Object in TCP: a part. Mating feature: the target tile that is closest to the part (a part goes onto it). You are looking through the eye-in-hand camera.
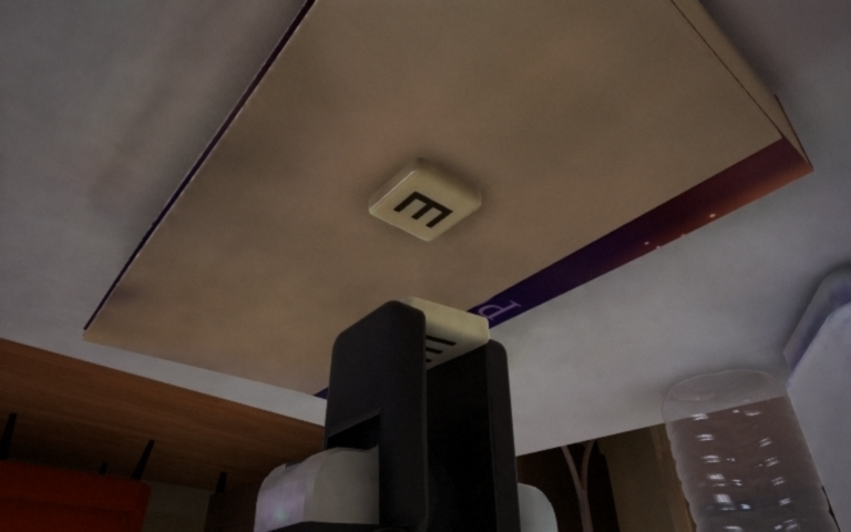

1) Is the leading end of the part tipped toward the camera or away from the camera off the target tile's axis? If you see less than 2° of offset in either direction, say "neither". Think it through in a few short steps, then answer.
If it were straight, the part would be seen about 63° from end-on
It's seen about 63° from end-on
Its rear end leans 63 - 63 = 0°
Answer: neither
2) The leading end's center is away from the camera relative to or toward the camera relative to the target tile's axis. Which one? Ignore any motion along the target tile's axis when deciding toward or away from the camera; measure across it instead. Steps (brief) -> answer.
Leading end at (425, 326), target tile at (424, 210)
Gap along the axis ≈ 27.7 mm
Pushed straight on, it lands at (423, 219)
Its miss has a component of 9.3 px away from the camera
Scale that way ≈ 2.74 px/mm
Offset = 9.3 / 2.74 = 3.4 mm
Answer: away
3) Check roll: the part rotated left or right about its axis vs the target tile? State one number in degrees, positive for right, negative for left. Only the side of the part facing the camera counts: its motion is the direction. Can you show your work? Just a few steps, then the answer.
Across its leading end, its midline runs from (383, 315) to (464, 336)
Matched to the target tile, that would run from (387, 311) to (460, 339)
So it's rolled about 10° left
Answer: -10
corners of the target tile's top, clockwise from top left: (364, 214), (418, 167), (485, 205), (429, 245)
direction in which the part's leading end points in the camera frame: [0.00, -0.84, 0.55]
